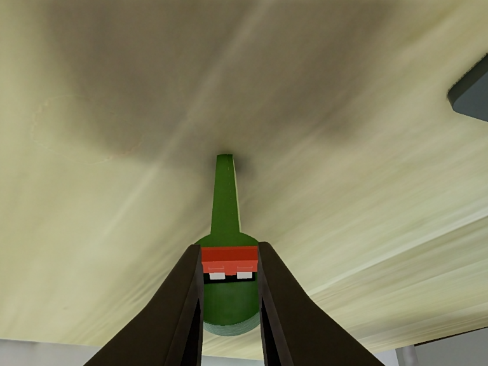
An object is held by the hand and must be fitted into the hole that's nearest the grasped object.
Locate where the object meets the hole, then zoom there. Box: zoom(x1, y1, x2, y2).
zoom(160, 220, 280, 340)
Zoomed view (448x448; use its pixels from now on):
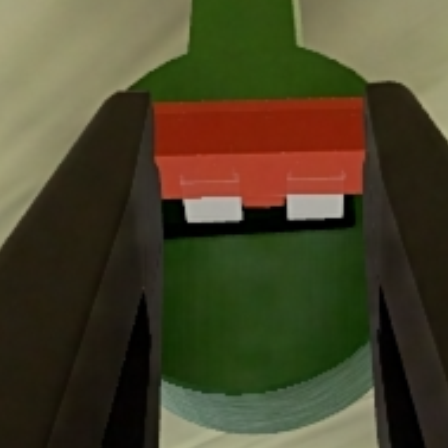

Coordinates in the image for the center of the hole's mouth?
(242, 202)

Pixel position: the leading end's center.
(264, 217)

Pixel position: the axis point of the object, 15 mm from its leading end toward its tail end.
(260, 148)

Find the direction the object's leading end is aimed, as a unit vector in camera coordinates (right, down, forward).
[-0.01, 0.56, 0.83]

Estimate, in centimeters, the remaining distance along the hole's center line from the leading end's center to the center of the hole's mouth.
0.1 cm

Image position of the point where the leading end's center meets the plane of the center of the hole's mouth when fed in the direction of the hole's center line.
(266, 221)

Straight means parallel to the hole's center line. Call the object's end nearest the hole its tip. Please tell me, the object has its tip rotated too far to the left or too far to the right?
Too far to the left.

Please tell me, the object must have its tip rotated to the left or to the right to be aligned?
To the right.

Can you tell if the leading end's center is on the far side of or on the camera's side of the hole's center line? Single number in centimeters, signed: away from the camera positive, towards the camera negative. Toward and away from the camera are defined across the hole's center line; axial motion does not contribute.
-0.2

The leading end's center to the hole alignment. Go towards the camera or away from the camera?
Away

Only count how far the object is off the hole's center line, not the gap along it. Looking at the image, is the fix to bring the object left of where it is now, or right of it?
The fix is to bring it left.

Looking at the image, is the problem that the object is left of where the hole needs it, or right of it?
It's right of it.

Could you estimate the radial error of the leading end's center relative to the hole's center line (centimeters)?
0.3 cm
